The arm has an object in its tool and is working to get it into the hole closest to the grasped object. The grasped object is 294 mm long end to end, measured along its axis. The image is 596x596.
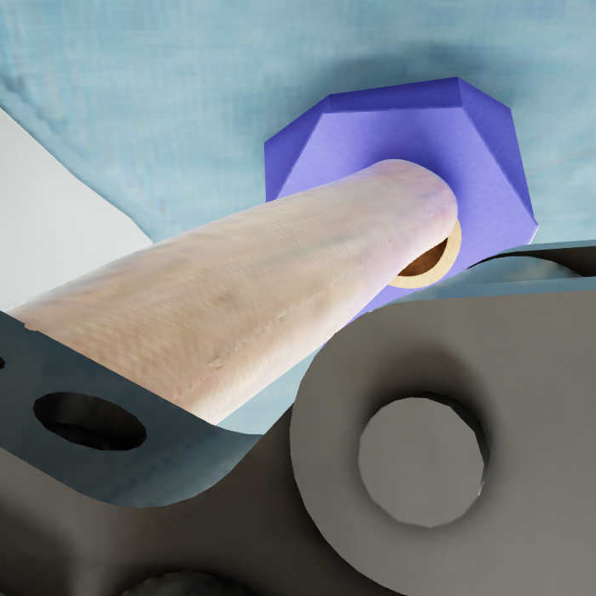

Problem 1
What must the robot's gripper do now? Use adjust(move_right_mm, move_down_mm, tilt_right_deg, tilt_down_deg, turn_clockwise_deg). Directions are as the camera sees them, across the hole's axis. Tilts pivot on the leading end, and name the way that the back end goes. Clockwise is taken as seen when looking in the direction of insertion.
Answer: adjust(-3.7, 6.9, 6, -13, 0)
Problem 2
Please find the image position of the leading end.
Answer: (408, 203)
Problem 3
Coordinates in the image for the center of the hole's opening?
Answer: (394, 229)
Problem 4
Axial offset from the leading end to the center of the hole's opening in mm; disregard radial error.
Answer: Can't tell exactly when looking along the axis: about 0 to 13 mm. A look from the side would help.
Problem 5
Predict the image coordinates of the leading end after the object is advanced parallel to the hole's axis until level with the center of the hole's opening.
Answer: (408, 204)
